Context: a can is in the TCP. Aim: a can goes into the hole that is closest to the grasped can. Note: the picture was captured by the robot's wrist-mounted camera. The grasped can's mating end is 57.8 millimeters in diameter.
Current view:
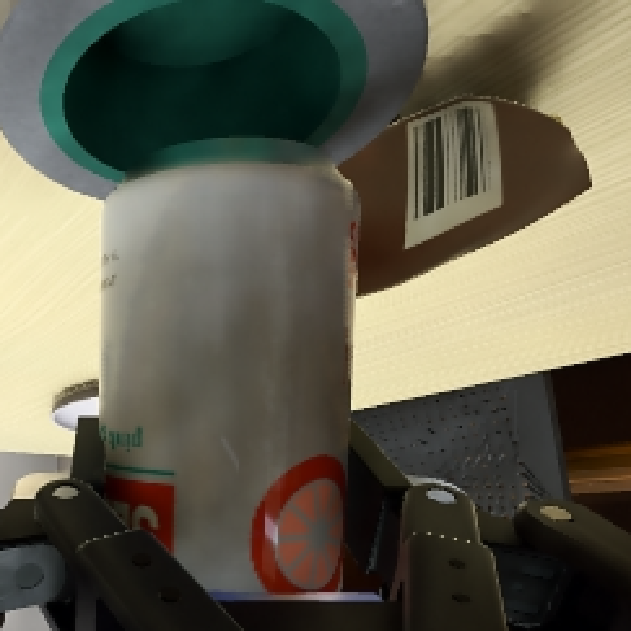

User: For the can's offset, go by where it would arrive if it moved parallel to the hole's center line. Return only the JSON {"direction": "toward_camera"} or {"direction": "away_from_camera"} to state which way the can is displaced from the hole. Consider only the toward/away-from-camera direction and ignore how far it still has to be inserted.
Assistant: {"direction": "away_from_camera"}
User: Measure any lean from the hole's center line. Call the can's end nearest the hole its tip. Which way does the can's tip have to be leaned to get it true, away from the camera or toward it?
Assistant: Away
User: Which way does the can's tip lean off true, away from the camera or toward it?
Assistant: Toward
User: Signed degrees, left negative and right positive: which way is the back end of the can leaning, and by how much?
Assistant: -3°
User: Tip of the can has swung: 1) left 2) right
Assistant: 2
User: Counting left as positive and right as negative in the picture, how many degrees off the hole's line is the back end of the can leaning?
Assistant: 3°
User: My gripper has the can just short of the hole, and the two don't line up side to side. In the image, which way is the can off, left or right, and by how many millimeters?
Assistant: Right, 6.1 mm
